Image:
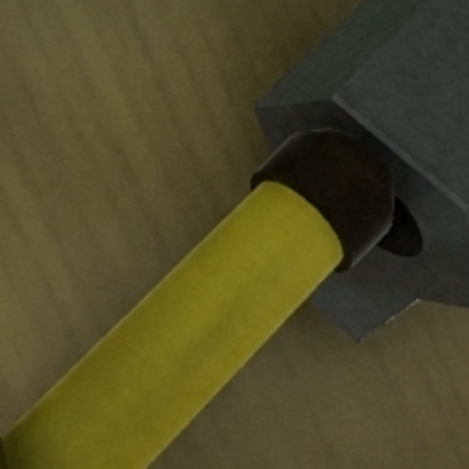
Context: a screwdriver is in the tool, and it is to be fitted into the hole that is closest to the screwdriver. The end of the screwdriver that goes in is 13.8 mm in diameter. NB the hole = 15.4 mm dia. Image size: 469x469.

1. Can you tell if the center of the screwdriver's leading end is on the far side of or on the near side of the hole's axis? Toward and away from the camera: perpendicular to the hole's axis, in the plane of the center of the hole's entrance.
Near side

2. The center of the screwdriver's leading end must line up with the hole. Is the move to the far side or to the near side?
Far side

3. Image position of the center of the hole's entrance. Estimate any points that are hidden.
(366, 206)

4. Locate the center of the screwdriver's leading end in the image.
(356, 165)

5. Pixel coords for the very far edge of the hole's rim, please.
(348, 224)

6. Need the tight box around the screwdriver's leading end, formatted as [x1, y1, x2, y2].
[313, 120, 402, 208]

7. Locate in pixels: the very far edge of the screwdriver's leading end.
(340, 182)

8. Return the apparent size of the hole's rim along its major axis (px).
140 px

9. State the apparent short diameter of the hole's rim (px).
55 px

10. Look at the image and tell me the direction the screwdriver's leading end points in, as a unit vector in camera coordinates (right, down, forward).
[0.69, -0.62, 0.37]

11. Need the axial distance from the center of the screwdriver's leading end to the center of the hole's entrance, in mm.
1.3 mm

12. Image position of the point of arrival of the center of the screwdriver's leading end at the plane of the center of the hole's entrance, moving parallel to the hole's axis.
(364, 156)
